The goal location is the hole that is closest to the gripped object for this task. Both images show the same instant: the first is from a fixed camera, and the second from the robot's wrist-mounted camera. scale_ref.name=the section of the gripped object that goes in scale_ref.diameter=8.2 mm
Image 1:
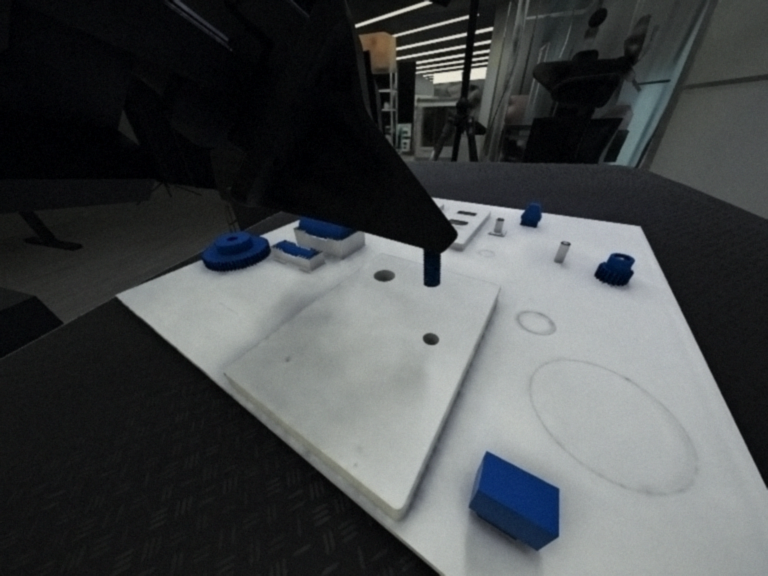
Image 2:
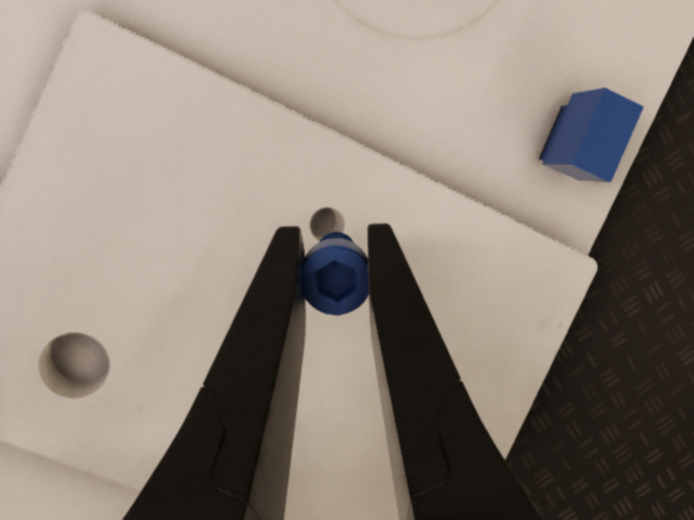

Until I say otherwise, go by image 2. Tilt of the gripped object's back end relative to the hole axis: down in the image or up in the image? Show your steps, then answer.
Leading end at (336, 250)
20 mm back along its center line: (336, 271)
If it were straight, that would be at (353, 263)
The difference has a component of 7.8 px down in the image
At about 5.29 px/mm, that's 7.8 / 5.29 = 1.5 mm
Its back end leans asin(1.5 / 20) = 4° that way, so its leading end points up in the image
So: down
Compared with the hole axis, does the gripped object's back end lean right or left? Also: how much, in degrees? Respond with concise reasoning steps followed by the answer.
Leading end at (336, 250)
20 mm back along its center line: (336, 271)
If it were straight, that would be at (353, 263)
The difference has a component of 17.2 px left
At about 5.27 px/mm, that's 17.2 / 5.27 = 3.3 mm
Its back end leans asin(3.3 / 20) = 9° that way, so its leading end points right
So: 9 degrees left
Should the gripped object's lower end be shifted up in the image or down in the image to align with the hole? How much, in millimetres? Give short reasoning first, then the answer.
Leading end at (336, 250), hole at (327, 224)
Gap along the axis ≈ 35.3 mm
Pushed straight in, it lands at (314, 233)
Its miss has a component of 8.8 px down in the image
Scale that way ≈ 3.84 px/mm
Offset = 8.8 / 3.84 = 2.3 mm
So: 2.3 mm up
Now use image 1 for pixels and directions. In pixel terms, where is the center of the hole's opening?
(431, 338)
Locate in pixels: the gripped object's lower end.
(431, 283)
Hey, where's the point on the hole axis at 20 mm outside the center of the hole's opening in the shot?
(434, 311)
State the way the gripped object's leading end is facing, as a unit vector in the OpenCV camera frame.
[0.08, 0.90, 0.43]
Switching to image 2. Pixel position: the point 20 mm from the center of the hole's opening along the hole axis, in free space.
(340, 232)
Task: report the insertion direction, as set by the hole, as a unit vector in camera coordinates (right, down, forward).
[-0.17, -0.13, 0.98]
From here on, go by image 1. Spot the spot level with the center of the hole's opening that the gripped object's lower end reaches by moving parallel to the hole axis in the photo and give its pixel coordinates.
(426, 334)
